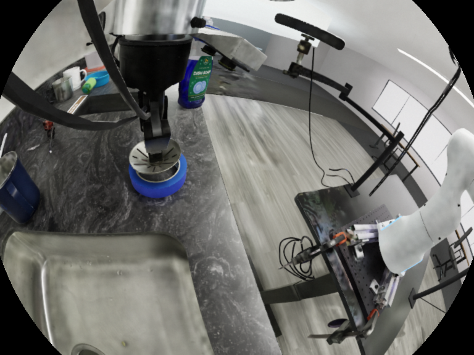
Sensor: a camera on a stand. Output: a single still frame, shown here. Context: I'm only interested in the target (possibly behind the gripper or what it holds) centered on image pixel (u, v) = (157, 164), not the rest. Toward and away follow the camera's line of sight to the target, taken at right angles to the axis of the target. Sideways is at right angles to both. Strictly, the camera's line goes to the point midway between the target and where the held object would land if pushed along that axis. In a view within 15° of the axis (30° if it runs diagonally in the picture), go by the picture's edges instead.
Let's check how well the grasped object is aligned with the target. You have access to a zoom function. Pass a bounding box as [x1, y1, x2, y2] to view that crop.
[110, 130, 210, 230]
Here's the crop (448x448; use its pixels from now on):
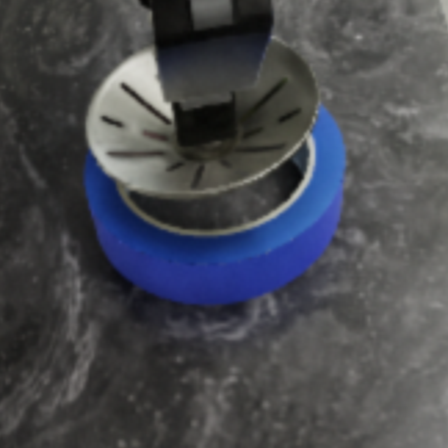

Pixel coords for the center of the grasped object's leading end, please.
x=207, y=137

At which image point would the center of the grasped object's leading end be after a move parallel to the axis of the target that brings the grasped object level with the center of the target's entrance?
x=210, y=170

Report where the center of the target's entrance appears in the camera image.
x=213, y=154

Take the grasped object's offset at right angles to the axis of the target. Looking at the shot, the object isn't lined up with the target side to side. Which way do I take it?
Right

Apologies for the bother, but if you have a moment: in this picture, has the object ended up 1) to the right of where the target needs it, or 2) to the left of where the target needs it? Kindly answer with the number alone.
2

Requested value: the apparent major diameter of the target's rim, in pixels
192 px

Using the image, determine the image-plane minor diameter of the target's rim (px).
141 px

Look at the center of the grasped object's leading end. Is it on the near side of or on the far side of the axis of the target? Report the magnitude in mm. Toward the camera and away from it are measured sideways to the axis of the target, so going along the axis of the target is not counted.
Near side, 8.5 mm

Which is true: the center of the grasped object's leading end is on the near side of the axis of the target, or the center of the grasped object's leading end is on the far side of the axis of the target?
Near side

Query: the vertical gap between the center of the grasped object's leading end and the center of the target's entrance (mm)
17.2 mm

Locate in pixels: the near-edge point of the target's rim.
x=222, y=230

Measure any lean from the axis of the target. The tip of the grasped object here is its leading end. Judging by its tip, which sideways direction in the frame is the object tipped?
Right

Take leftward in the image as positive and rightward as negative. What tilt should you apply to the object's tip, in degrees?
4°
